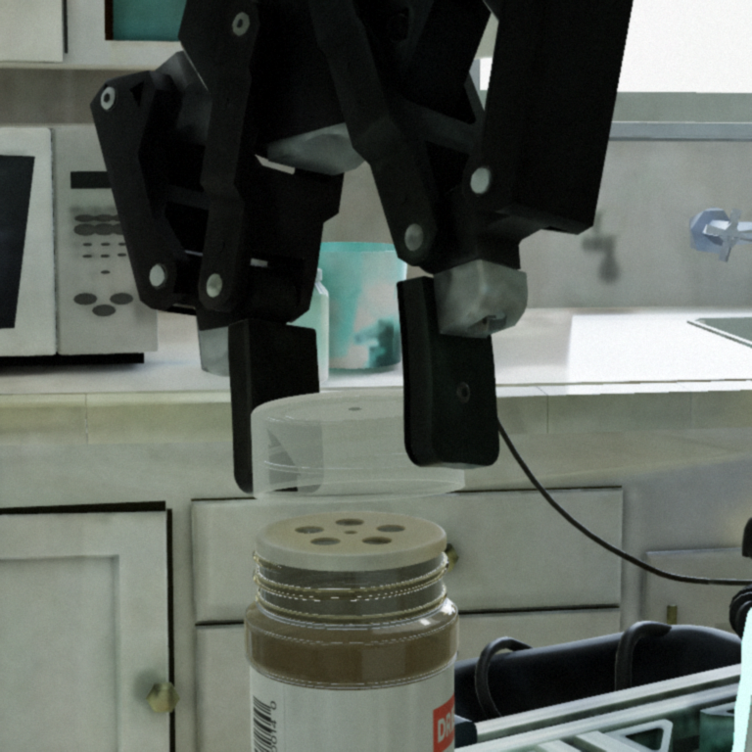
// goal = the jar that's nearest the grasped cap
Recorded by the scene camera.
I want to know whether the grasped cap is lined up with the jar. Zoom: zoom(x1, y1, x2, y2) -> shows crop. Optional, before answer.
zoom(180, 310, 540, 670)
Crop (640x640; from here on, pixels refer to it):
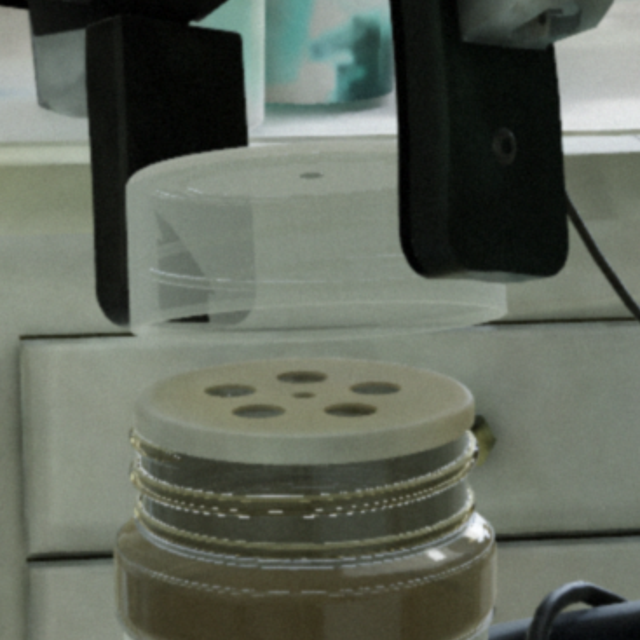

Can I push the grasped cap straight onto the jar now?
Not yet. Tilt the grasped cap's back end 2° right and 18° to the near side, pivoting on its leading end. Move the grasped cap 2 mm left and 4 mm to the near side. Then push it straight on.

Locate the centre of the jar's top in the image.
(303, 393)

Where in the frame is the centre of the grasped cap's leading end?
(319, 323)

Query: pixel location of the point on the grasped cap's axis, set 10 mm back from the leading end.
(314, 238)

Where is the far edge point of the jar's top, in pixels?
(303, 355)

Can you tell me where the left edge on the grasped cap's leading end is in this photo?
(130, 333)

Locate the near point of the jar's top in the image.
(303, 436)

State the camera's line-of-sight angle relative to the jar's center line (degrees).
77

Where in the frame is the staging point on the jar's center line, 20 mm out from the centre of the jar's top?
(301, 222)

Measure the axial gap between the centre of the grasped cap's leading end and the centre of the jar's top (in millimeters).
7

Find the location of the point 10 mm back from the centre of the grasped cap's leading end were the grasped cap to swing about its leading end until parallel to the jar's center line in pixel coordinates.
(317, 239)

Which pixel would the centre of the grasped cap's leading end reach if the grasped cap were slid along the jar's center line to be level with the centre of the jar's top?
(319, 385)

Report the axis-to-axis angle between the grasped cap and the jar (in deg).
18
